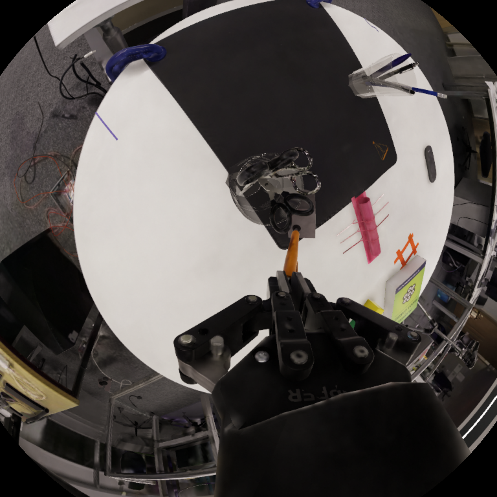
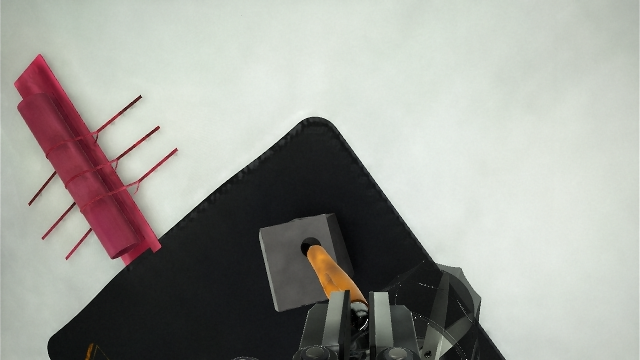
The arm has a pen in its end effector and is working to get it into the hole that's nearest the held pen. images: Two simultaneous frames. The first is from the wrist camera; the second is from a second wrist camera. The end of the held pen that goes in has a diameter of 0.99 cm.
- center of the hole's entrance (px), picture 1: (296, 228)
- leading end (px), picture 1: (296, 229)
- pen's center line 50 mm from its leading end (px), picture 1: (294, 244)
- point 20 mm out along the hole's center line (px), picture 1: (295, 237)
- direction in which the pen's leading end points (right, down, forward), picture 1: [0.26, -0.44, 0.86]
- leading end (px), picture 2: (312, 247)
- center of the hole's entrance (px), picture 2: (311, 247)
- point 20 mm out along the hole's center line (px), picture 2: (315, 244)
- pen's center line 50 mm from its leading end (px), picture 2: (325, 267)
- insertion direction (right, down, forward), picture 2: [-0.12, 0.20, 0.97]
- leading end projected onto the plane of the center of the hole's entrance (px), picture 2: (311, 248)
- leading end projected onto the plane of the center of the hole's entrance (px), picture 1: (296, 228)
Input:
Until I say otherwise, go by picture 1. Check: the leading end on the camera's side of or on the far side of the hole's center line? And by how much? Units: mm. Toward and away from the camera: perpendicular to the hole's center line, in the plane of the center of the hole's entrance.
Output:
camera's side, 0.4 mm
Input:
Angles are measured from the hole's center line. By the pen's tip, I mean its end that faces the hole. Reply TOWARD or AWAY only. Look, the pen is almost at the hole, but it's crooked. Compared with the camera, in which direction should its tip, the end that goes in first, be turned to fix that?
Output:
TOWARD
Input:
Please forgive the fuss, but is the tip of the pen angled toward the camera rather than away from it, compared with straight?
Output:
No
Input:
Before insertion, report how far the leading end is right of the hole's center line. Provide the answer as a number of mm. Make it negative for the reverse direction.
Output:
-0.2
